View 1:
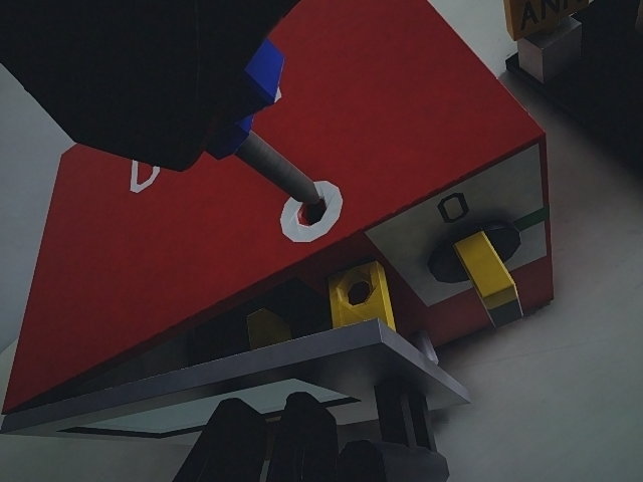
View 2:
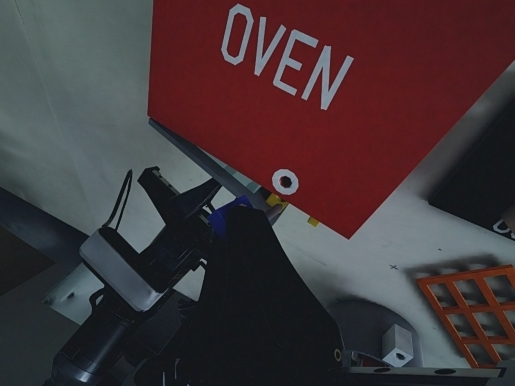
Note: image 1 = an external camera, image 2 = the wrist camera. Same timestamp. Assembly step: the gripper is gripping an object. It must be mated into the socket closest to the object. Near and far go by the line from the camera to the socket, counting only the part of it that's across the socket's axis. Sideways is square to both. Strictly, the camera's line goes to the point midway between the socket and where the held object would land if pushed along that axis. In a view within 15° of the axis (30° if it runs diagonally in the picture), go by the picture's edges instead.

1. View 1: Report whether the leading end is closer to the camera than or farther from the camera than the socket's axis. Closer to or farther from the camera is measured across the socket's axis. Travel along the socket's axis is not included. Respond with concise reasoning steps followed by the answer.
View 1: leading end at (317, 200), socket at (310, 210)
View 2: leading end at (281, 205), socket at (285, 182)
Let g be the gap along the axis, d the offset away from view 1's camera, and s the offset to the right in view 1
s ≈ 3.1 mm
In view 1 it looks 0.6 mm out along the axis: 0.69 g + 0.72 d - 0.01 s = 0.6
In view 2 it looks 13.7 mm out along the axis: 0.52 g - 0.72 d - 0.45 s = 13.7
Solving: g = 13.0 mm, d = -11.6 mm
=> closer
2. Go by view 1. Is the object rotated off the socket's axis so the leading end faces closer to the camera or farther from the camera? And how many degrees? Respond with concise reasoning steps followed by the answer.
Leading end at (317, 200)
20 mm back along its center line: (258, 155)
If it were straight, that would be at (270, 150)
The difference has a component of 6.5 px farther from the camera
At about 2.92 px/mm, that's 6.5 / 2.92 = 2.2 mm
Its rear end leans asin(2.2 / 20) = 6° that way, so its leading end points closer to the camera
=> closer, 6 degrees
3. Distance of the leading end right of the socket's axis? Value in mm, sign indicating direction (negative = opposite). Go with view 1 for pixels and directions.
3.1
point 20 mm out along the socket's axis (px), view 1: (271, 170)
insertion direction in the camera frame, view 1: [0.47, 0.44, 0.77]
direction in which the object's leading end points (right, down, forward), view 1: [0.60, 0.41, 0.68]
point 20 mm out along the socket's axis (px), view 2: (274, 194)
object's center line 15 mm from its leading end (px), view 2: (270, 213)
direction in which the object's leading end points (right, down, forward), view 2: [0.54, -0.30, 0.79]
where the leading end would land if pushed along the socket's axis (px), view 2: (287, 197)
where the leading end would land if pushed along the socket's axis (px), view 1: (340, 225)
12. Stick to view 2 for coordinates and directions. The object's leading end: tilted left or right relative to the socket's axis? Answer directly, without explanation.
right
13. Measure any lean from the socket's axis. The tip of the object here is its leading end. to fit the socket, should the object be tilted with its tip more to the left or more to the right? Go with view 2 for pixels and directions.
left
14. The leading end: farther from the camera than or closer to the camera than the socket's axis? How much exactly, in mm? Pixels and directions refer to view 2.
farther, 8.6 mm
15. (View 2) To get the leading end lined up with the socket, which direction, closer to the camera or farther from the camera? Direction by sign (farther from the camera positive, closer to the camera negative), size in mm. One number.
-8.6
